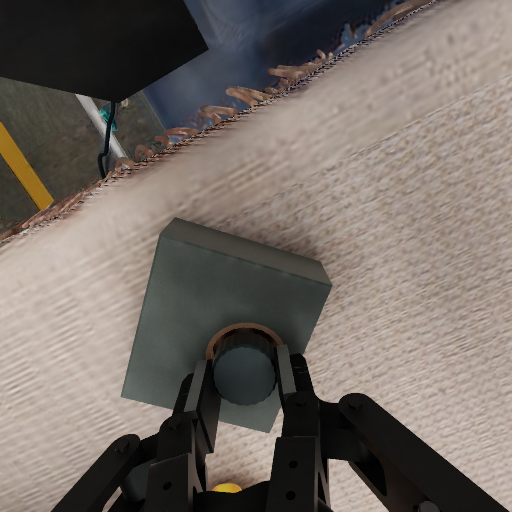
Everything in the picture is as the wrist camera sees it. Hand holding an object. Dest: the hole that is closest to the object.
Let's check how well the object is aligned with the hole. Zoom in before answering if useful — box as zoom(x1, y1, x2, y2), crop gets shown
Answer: zoom(170, 250, 320, 400)
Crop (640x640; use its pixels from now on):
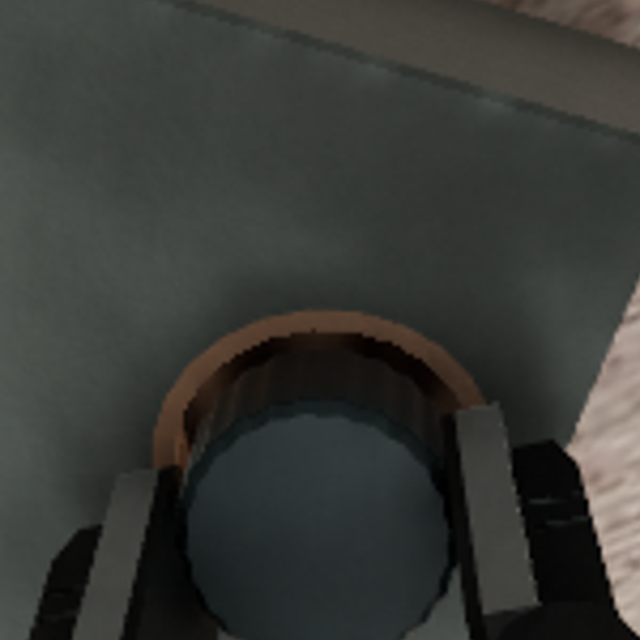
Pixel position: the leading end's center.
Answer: (323, 477)
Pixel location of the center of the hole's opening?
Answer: (325, 462)
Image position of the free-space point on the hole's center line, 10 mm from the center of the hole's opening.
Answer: (323, 516)
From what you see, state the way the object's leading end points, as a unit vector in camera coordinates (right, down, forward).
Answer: [0.02, -0.15, 0.99]
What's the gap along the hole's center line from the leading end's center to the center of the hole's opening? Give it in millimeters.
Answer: 3.3 mm
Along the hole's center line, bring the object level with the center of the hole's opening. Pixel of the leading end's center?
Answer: (324, 460)
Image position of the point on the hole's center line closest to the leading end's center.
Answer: (324, 479)
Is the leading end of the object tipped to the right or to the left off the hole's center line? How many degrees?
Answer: 2° right
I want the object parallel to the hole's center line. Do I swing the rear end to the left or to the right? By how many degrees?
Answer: 2° right
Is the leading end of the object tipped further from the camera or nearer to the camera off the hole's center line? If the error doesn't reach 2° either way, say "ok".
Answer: Further
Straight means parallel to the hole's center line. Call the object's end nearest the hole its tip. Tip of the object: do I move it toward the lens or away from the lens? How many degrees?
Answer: Toward the lens, 11°
